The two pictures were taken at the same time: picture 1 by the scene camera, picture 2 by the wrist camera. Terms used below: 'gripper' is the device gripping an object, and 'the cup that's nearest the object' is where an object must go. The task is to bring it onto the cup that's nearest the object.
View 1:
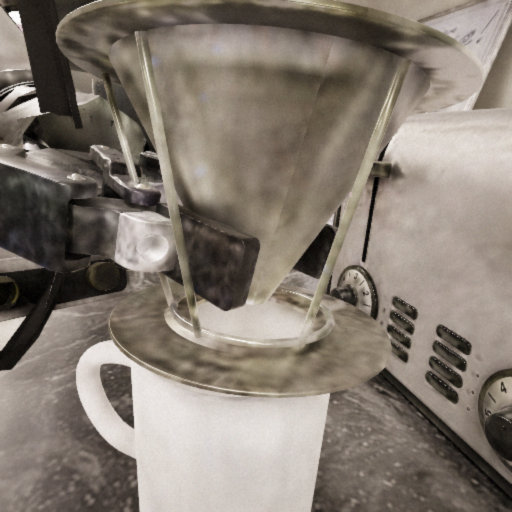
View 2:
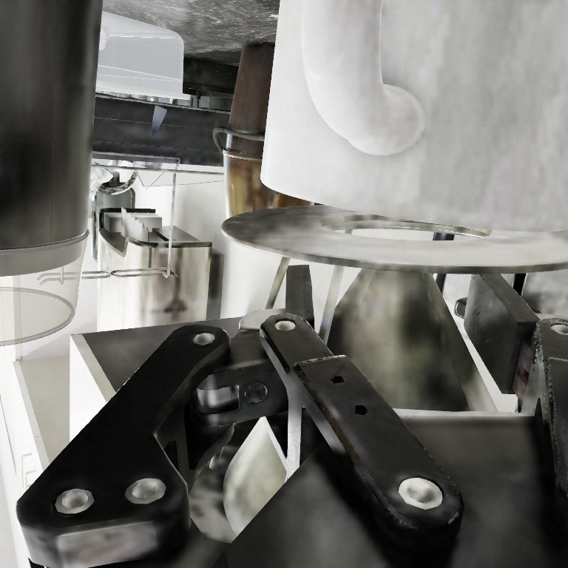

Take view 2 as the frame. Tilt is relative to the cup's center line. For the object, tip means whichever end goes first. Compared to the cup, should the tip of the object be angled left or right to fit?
Right.
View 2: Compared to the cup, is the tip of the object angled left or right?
Left.
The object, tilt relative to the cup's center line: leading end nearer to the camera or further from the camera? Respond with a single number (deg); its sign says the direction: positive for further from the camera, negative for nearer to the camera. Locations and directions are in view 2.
0
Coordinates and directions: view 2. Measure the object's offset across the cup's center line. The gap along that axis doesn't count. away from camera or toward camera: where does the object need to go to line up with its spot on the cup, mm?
toward camera, 6.6 mm
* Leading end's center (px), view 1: (251, 319)
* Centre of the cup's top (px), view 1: (235, 333)
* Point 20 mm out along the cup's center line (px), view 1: (237, 285)
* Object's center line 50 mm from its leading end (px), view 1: (265, 185)
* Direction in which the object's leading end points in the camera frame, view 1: [-0.10, 0.97, 0.21]
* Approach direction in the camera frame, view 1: [-0.06, 0.95, 0.30]
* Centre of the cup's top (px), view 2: (409, 199)
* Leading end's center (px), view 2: (403, 225)
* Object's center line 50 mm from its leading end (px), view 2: (391, 390)
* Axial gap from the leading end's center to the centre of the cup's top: 8.0 mm
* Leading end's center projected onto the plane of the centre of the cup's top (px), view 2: (409, 196)
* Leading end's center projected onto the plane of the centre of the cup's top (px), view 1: (250, 337)
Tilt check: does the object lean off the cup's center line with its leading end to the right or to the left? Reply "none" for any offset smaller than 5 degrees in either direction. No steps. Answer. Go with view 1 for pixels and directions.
none
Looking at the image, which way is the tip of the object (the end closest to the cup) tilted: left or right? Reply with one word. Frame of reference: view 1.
left
